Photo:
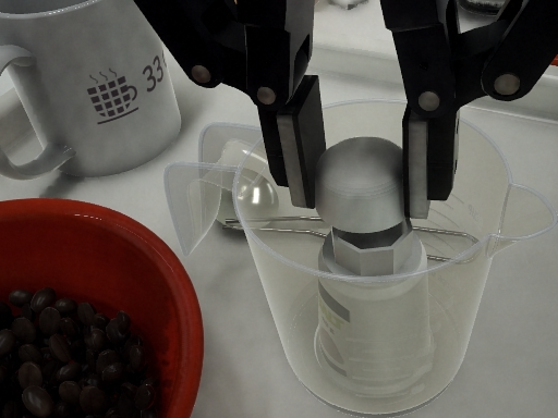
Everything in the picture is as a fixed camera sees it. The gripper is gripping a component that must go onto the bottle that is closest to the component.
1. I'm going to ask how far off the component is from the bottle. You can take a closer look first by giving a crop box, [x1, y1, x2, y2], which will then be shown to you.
[280, 120, 460, 300]
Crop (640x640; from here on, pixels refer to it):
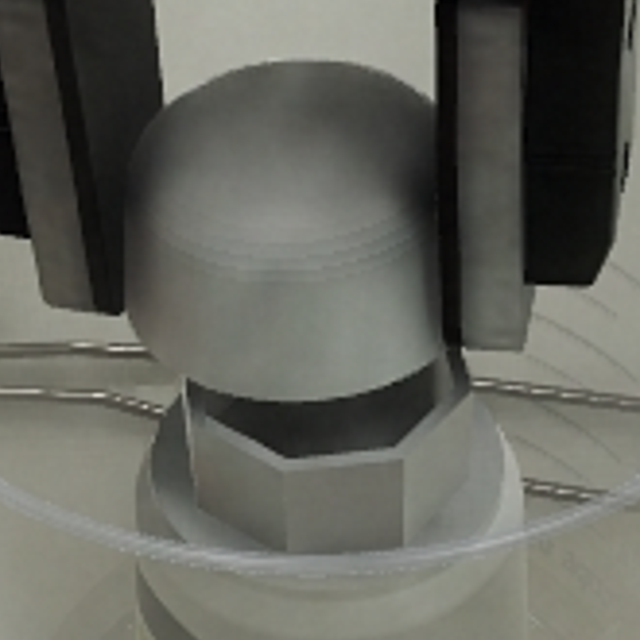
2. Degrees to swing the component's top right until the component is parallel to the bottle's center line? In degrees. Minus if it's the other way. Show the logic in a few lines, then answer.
Lower end at (301, 278)
10 mm back along its center line: (295, 191)
If it were straight, that would be at (299, 193)
The difference has a component of 3.9 px left
At about 11.62 px/mm, that's 3.9 / 11.62 = 0.3 mm
Its top leans asin(0.3 / 10) = 2° that way, so its lower end points right
Answer: +2
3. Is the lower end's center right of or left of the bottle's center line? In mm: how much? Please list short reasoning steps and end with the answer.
Lower end at (301, 278), bottle at (322, 365)
Gap along the axis ≈ 4.1 mm
Pushed straight on, it lands at (303, 310)
Its miss has a component of 18.2 px left
Scale that way ≈ 11.25 px/mm
Offset = 18.2 / 11.25 = 1.6 mm
Answer: left, 1.6 mm
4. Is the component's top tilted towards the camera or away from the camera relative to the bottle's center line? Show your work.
If it were straight, the component would be seen about 48° from end-on
It's seen about 49° from end-on
Its top leans 49 - 48 = 1° away from the camera, so its lower end points towards the camera
Answer: away
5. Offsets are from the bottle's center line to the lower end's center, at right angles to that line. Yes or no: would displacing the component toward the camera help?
Yes
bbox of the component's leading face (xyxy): [123, 168, 484, 400]
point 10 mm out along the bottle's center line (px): (320, 282)
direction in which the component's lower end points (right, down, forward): [0.15, 0.75, 0.65]
